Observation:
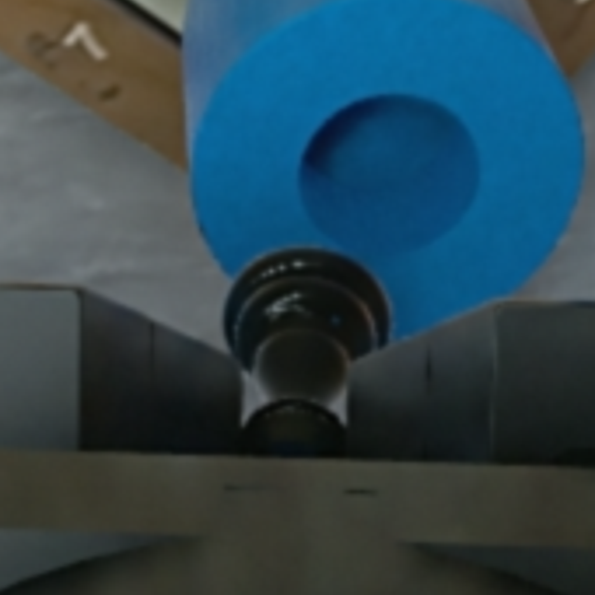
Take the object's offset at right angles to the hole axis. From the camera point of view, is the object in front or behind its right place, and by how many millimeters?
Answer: Behind, 4.2 mm

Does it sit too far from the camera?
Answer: Yes.

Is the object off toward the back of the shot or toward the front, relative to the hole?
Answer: Toward the back

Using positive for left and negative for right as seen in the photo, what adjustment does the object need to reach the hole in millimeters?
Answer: -12.2 mm

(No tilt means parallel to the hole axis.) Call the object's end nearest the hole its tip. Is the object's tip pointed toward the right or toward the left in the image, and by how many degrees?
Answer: Toward the right, 9°
